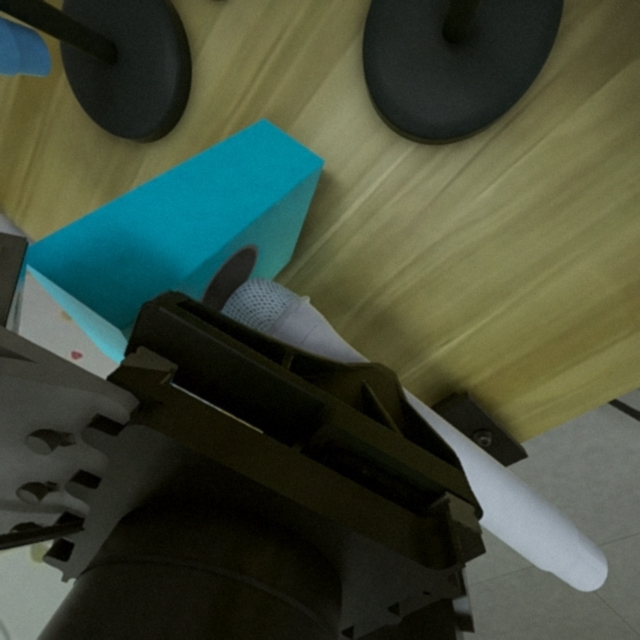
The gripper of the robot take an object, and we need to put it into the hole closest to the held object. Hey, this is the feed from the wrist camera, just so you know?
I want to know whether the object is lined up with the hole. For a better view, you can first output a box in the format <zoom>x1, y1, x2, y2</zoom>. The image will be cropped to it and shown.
<zoom>130, 190, 330, 390</zoom>
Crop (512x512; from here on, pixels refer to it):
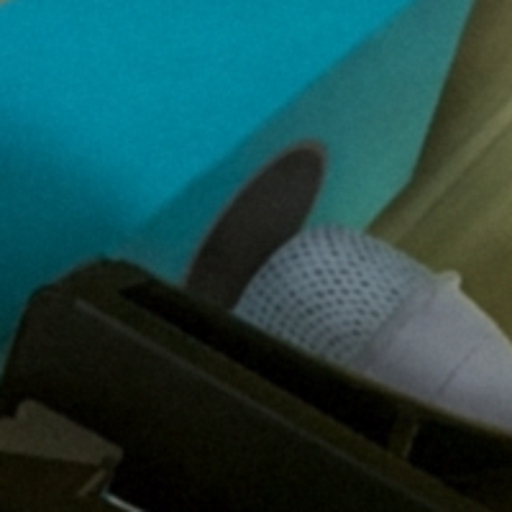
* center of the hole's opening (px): (256, 238)
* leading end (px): (275, 279)
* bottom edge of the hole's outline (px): (191, 324)
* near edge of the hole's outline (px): (224, 213)
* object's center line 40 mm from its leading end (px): (414, 386)
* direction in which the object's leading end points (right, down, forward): [-0.80, -0.60, 0.08]
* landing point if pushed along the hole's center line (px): (245, 258)
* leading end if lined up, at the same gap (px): (287, 260)
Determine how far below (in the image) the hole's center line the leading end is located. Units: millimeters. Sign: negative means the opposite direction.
5.0
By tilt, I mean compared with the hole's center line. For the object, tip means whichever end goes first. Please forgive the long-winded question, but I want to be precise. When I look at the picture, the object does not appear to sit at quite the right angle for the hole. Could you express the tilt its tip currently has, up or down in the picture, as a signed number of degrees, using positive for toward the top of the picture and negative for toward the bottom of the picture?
+2.2°
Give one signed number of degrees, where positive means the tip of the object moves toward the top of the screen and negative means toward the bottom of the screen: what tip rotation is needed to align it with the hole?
-2.2
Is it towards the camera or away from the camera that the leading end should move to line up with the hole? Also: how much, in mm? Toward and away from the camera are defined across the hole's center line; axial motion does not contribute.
towards, 1.8 mm
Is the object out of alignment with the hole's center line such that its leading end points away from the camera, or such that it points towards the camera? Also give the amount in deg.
away, 3.9°
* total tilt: 4.4°
